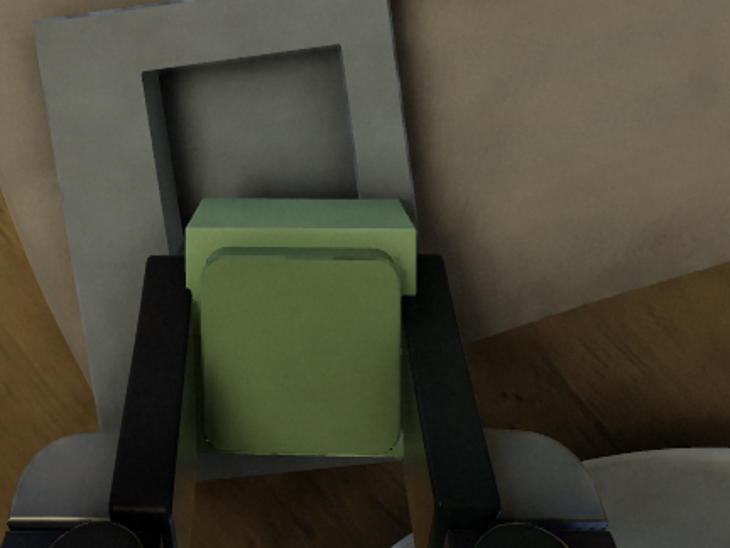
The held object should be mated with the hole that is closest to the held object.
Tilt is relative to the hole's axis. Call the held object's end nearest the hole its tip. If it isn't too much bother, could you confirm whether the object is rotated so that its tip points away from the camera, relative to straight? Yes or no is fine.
Yes
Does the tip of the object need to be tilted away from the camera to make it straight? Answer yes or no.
no
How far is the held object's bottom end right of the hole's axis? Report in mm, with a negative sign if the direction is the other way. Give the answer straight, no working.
9.9
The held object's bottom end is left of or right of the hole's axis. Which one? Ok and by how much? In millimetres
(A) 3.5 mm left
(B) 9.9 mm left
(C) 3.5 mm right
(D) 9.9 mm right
D
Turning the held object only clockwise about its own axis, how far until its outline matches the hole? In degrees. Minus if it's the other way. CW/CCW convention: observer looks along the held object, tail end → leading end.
-8
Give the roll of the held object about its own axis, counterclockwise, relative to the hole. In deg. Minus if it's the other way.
-8
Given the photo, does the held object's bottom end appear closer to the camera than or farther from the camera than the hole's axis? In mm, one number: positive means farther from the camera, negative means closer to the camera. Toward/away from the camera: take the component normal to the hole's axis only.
20.9
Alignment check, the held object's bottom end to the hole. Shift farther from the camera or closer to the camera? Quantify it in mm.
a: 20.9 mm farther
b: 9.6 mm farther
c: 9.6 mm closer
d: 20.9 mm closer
d
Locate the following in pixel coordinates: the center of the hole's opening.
(254, 157)
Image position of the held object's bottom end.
(300, 296)
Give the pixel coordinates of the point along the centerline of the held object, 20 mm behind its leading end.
(300, 344)
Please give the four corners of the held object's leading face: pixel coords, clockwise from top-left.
(202, 197), (399, 199), (398, 395), (203, 391)
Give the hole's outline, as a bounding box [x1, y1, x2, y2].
[140, 43, 367, 266]
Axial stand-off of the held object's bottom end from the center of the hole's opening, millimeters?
Can't tell exactly from nearly end-on: about 2 to 16 mm. A side view would help.
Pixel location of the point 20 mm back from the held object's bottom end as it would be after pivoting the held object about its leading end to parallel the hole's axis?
(299, 352)
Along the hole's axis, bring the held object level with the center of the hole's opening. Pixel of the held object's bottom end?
(300, 286)
